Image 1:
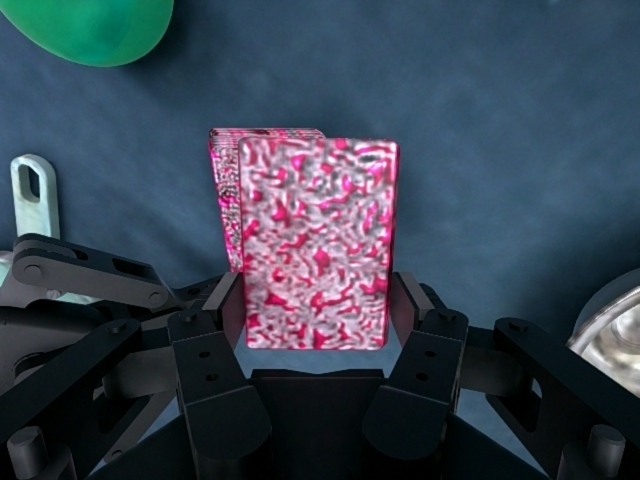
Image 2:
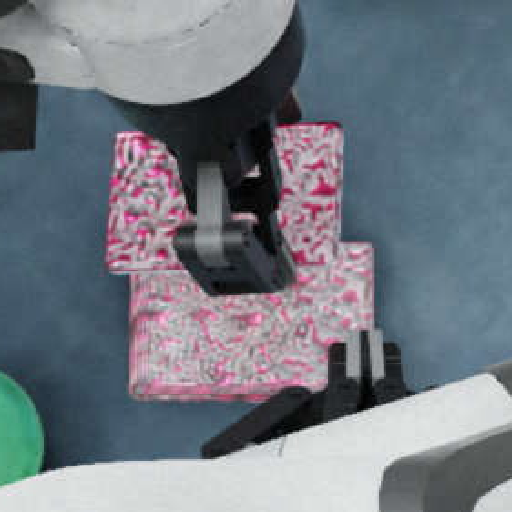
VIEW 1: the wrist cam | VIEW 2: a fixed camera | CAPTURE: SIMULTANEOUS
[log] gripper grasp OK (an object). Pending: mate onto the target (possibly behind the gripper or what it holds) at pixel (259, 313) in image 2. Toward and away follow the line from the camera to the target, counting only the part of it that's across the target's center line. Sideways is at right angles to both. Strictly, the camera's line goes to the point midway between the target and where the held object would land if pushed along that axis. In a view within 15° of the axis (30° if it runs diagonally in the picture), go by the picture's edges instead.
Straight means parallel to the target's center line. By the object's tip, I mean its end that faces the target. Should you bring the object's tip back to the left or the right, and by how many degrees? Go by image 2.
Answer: The left, 12°

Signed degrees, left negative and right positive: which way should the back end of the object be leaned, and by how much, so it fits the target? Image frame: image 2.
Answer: +12°

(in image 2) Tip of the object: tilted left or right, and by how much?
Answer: Right by 12°

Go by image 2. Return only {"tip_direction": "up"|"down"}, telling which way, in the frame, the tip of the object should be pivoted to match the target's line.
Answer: {"tip_direction": "up"}

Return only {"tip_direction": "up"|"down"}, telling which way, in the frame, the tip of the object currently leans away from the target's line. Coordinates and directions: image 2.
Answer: {"tip_direction": "down"}

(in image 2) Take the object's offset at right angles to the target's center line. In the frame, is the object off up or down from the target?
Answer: up

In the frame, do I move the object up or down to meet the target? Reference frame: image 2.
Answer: down

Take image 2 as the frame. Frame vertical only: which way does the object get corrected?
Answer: Toward the bottom

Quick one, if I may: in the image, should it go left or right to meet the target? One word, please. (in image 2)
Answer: right
